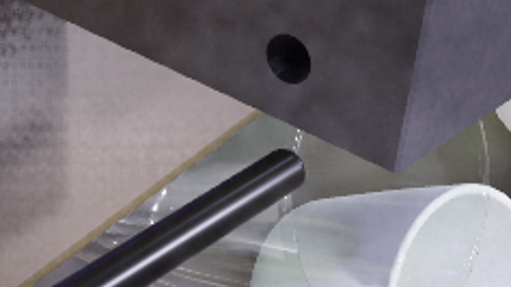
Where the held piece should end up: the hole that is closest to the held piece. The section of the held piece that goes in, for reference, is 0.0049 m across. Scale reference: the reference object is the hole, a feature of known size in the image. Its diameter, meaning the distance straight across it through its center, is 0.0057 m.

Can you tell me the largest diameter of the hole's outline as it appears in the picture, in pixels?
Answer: 53 px
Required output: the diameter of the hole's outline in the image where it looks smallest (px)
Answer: 40 px
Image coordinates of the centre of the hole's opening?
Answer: (288, 59)
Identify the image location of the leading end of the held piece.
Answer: (293, 164)
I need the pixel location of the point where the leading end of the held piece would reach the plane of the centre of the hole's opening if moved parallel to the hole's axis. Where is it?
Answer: (343, 134)
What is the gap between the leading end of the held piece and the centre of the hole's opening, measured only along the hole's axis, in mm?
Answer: 8.1 mm
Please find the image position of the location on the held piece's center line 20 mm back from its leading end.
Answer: (146, 257)
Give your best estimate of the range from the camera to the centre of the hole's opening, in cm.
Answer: 15.2 cm
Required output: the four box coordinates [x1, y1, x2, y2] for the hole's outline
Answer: [266, 33, 311, 84]
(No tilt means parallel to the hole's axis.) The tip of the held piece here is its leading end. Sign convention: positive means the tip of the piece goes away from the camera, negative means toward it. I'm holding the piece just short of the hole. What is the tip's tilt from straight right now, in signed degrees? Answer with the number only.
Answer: -8
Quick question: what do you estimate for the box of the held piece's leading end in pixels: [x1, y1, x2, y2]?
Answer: [276, 144, 311, 184]
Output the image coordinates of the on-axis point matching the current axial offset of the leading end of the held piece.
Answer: (237, 87)
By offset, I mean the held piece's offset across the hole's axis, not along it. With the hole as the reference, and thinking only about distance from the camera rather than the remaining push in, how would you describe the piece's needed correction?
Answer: Further from the camera
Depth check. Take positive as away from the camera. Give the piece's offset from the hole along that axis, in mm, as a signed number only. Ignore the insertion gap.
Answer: -0.9
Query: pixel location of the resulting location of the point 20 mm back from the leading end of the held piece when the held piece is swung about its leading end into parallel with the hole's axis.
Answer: (159, 247)
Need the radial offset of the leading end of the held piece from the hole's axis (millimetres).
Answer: 9.8 mm
